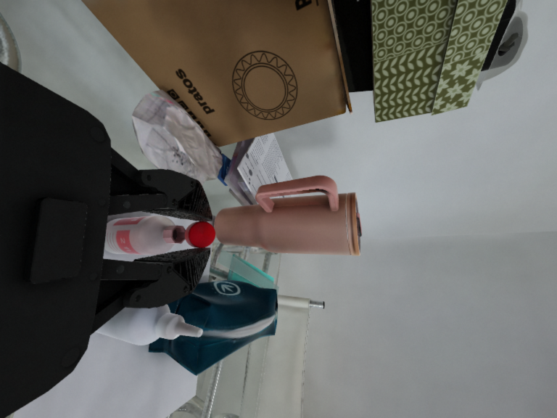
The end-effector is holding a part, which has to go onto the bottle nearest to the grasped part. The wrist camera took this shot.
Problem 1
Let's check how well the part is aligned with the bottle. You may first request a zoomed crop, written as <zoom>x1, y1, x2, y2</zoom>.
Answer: <zoom>130, 200, 230, 300</zoom>
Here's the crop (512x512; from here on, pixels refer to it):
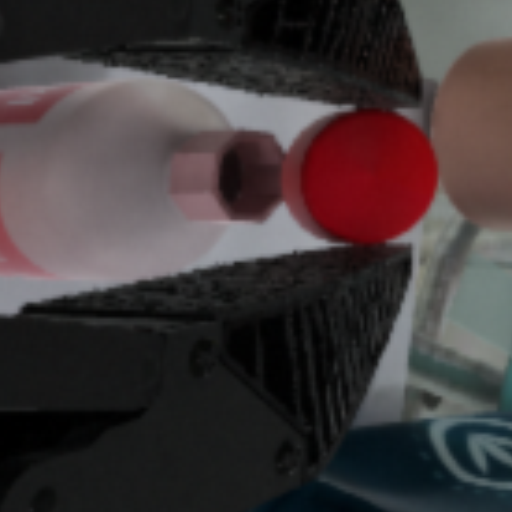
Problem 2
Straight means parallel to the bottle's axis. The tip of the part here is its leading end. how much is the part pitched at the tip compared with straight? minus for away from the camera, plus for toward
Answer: -29.4°
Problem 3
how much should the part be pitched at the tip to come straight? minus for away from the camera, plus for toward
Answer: +29.4°
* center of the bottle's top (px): (252,175)
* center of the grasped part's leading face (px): (349,176)
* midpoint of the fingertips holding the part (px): (394,175)
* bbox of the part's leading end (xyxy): [279, 111, 414, 243]
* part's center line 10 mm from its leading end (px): (365,176)
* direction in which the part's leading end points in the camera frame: [-0.59, 0.11, 0.80]
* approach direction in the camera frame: [-0.91, 0.07, 0.41]
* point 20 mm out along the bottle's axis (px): (328,173)
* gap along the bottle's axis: 27.3 mm
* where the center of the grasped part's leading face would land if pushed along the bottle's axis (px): (243,179)
